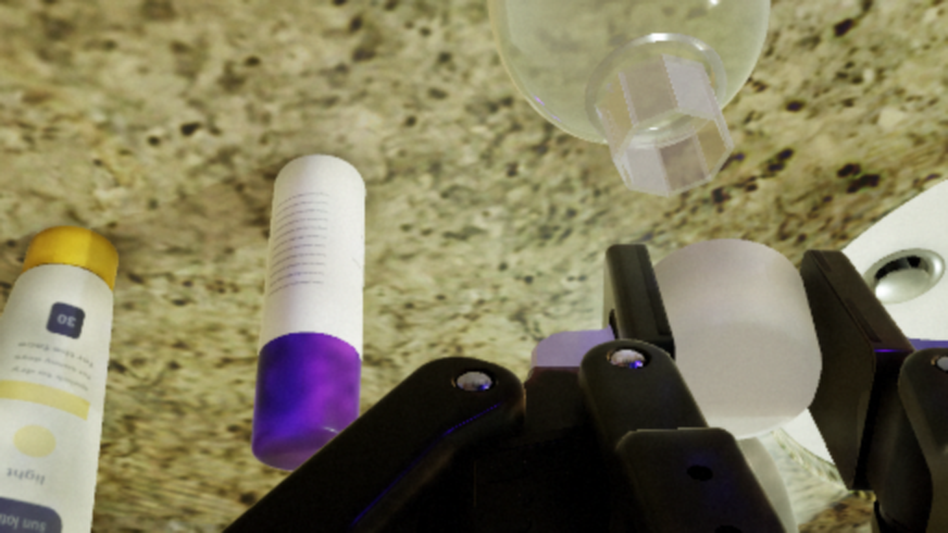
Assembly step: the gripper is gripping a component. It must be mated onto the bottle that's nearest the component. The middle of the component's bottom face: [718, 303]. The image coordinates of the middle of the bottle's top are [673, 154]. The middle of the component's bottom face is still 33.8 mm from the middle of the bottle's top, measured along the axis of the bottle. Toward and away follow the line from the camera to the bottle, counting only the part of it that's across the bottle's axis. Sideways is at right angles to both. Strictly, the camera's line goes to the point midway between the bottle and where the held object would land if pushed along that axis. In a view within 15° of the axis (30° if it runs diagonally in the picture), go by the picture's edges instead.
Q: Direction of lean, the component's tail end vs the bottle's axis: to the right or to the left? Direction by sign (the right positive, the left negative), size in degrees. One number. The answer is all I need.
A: -5

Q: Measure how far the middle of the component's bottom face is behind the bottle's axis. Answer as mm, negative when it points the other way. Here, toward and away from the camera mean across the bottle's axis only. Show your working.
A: Leading end at [718, 303], bottle at [673, 154]
Gap along the axis ≈ 33.8 mm
Pushed straight on, it lands at [675, 166]
Its miss has a component of 12.2 px away from the viewer
Scale that way ≈ 3.78 px/mm
Offset = 12.2 / 3.78 = 3.2 mm
=> 3.2

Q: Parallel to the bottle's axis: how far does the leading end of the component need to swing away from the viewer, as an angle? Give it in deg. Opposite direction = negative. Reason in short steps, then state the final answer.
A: If it were straight, the component would be seen about 53° from end-on
It's seen about 42° from end-on
Its tail end leans 53 - 42 = 11° toward the viewer, so its leading end points away from the viewer
=> -11

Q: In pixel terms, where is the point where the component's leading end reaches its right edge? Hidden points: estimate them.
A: [803, 283]

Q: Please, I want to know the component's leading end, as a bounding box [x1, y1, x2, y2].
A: [634, 237, 804, 363]

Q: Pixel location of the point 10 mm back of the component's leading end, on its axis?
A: [725, 345]

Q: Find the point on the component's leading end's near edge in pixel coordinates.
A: [700, 240]

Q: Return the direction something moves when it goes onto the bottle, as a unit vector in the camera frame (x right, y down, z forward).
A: [-0.08, -0.74, 0.67]

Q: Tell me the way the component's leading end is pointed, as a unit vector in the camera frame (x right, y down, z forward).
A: [0.06, -0.64, 0.77]

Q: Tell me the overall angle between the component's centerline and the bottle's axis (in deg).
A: 12
